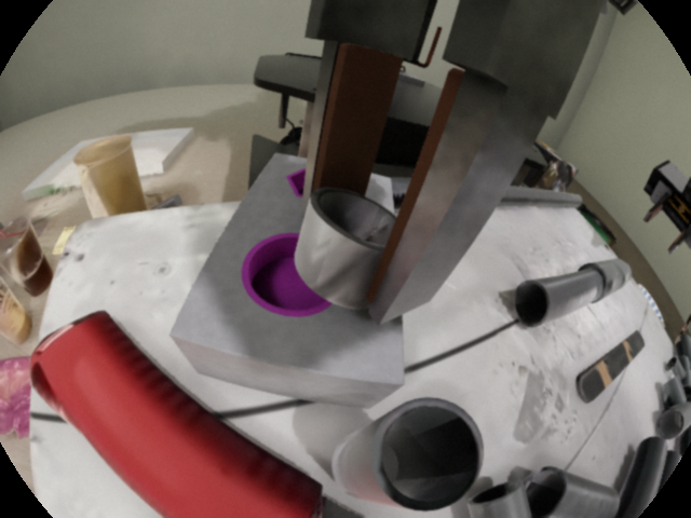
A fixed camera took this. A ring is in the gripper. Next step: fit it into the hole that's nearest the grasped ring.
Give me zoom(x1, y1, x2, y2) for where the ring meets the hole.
zoom(210, 130, 490, 410)
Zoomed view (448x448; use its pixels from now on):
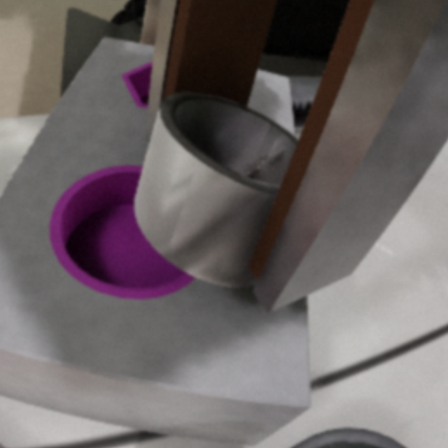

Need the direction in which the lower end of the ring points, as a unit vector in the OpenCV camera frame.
[-0.36, 0.75, 0.56]

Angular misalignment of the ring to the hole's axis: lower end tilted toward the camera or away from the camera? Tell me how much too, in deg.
Toward, 10°

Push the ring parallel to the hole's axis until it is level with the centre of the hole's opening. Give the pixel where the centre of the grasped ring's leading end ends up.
(194, 269)

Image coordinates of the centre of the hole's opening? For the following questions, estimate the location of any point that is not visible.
(134, 223)

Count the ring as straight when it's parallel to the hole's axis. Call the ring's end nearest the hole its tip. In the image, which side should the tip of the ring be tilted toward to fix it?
Right

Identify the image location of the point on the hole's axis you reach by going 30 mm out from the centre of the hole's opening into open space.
(152, 92)

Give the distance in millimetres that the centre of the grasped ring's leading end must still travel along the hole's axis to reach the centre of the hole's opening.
13 mm

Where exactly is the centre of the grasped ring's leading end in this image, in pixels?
(208, 225)

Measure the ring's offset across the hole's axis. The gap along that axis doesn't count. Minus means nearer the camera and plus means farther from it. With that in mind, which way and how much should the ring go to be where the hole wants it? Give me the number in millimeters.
+8 mm

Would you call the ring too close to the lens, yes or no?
Yes

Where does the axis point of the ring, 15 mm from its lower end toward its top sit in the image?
(244, 149)

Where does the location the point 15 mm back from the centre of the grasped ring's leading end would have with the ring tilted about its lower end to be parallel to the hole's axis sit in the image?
(230, 155)
